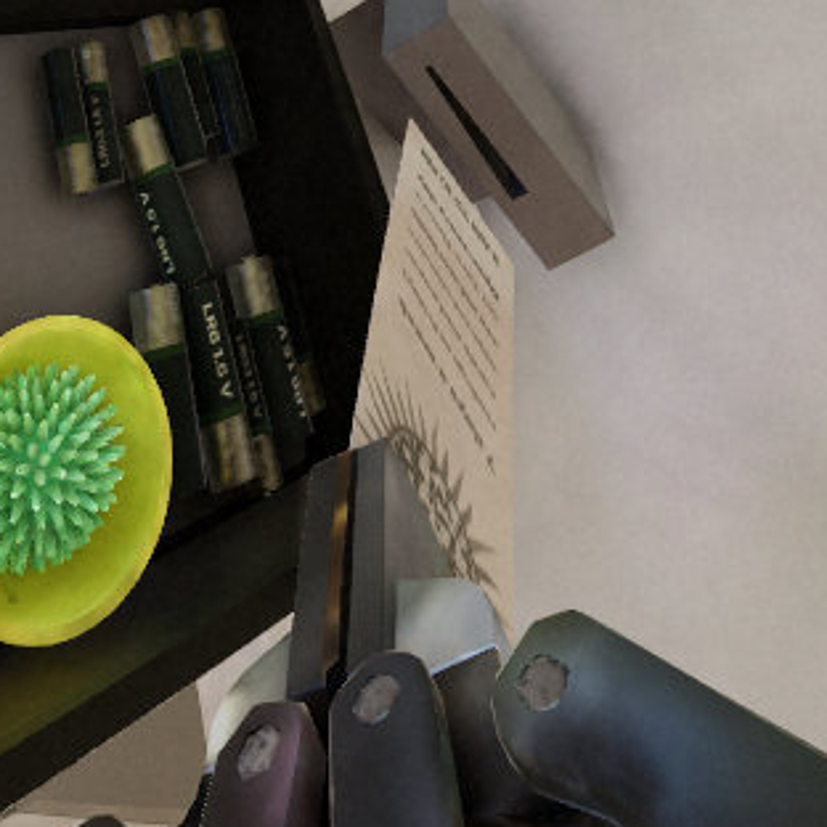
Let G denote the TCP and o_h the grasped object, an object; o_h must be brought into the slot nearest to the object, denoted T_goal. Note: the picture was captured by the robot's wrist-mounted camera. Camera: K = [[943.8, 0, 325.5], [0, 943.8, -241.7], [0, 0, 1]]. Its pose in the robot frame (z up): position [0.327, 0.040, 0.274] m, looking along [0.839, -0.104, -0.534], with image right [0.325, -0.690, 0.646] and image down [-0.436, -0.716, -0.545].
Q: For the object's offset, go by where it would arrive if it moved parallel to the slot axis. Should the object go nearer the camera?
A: No
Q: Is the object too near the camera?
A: Yes
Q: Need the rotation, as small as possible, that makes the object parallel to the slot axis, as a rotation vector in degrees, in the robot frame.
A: [4, -7, 13]
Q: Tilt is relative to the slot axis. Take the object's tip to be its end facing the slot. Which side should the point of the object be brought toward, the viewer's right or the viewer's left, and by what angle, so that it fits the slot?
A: The viewer's left, 3.0°
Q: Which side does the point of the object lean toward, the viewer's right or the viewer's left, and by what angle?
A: The viewer's right, 3.0°
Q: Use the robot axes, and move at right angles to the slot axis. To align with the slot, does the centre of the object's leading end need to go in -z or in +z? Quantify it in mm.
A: 3.4 mm +z
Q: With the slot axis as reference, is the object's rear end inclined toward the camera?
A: yes
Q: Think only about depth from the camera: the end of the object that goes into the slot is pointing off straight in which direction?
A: Away from the camera
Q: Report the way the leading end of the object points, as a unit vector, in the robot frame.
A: [0.88, -0.23, -0.42]
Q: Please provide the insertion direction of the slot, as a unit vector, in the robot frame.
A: [0.95, 0.00, -0.33]
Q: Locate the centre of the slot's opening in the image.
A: (477, 130)
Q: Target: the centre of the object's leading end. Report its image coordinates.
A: (461, 190)
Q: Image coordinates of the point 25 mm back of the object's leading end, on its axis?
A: (458, 230)
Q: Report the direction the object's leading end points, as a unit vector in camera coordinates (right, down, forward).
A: [0.17, 0.01, 0.99]
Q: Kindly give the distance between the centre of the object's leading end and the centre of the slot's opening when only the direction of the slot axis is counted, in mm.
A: 32.0
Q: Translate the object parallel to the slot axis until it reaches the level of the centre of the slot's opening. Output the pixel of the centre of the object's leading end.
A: (457, 125)
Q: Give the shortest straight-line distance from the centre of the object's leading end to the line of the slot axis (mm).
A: 6.8
